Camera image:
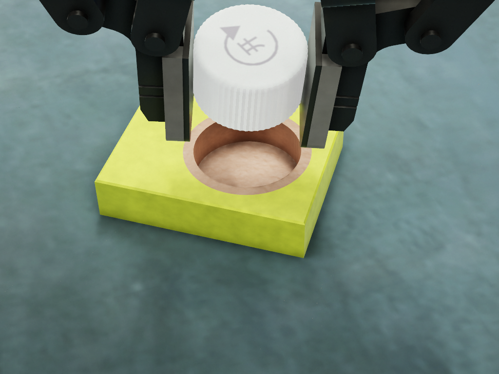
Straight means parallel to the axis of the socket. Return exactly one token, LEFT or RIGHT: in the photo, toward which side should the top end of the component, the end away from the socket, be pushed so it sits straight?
LEFT
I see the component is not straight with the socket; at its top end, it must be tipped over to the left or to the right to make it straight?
It must be tipped to the left.
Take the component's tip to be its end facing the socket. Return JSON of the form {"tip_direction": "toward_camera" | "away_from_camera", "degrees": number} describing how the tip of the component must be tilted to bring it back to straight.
{"tip_direction": "toward_camera", "degrees": 13.0}
